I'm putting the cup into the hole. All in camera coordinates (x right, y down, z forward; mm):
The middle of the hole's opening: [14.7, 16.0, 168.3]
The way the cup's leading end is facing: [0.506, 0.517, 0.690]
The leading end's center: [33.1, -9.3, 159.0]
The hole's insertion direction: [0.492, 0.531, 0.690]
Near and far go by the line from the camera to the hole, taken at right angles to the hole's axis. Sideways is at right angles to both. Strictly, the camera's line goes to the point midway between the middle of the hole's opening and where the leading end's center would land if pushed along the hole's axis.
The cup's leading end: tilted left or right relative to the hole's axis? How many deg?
right, 1°

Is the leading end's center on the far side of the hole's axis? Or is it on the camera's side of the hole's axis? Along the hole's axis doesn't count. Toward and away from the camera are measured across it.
far side

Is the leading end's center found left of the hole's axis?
no
